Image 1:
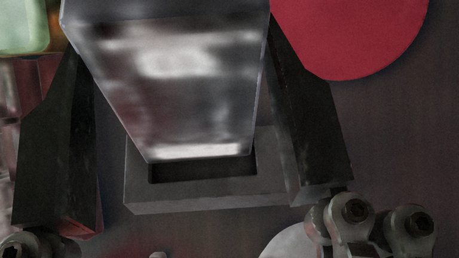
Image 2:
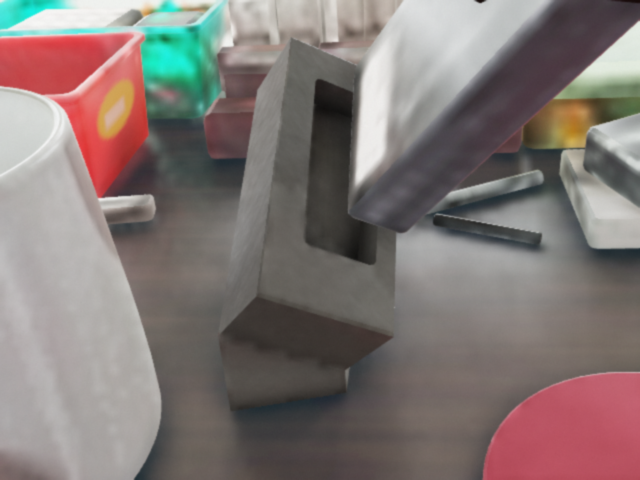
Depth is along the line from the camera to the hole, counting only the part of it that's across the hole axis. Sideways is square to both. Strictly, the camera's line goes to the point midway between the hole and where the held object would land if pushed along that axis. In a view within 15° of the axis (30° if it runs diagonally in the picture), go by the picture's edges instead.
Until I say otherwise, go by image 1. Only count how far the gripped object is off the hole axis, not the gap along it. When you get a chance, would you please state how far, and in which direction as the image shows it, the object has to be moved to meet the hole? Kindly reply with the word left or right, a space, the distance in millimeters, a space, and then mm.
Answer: right 1 mm

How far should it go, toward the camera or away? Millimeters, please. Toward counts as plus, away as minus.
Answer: +5 mm

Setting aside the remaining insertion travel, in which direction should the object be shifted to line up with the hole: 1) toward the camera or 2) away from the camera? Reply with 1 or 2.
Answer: 1
